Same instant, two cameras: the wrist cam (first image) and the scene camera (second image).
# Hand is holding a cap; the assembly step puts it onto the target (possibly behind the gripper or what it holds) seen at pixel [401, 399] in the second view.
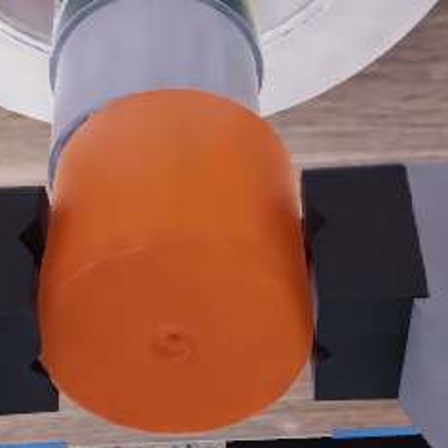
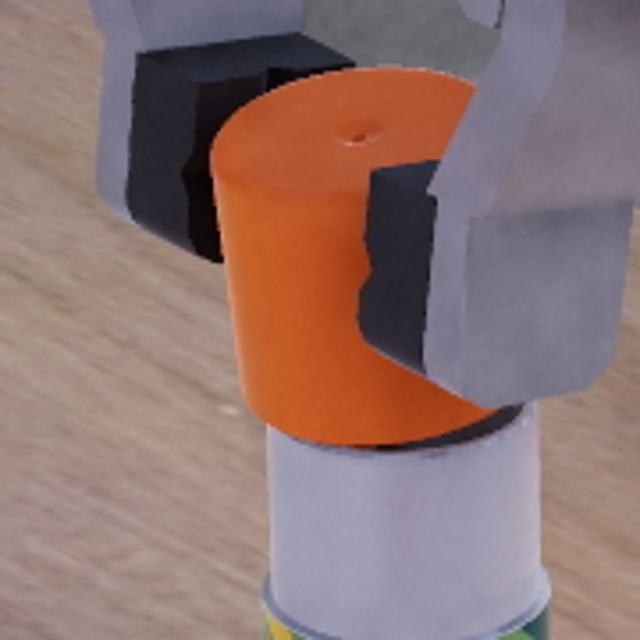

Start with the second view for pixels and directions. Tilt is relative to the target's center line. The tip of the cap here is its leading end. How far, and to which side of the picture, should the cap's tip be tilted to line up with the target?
5° to the left

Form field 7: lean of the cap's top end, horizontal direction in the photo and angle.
Left, 5°

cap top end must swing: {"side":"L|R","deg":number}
{"side":"R","deg":5}

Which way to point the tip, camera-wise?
Toward the camera.

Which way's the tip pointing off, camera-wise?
Away from the camera.

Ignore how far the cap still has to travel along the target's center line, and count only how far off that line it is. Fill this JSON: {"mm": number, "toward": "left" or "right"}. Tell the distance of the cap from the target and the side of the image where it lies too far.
{"mm": 1.1, "toward": "left"}

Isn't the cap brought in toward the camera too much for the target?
No

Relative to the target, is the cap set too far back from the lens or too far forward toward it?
Too far back from the lens, 1.6 mm.

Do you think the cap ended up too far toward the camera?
No
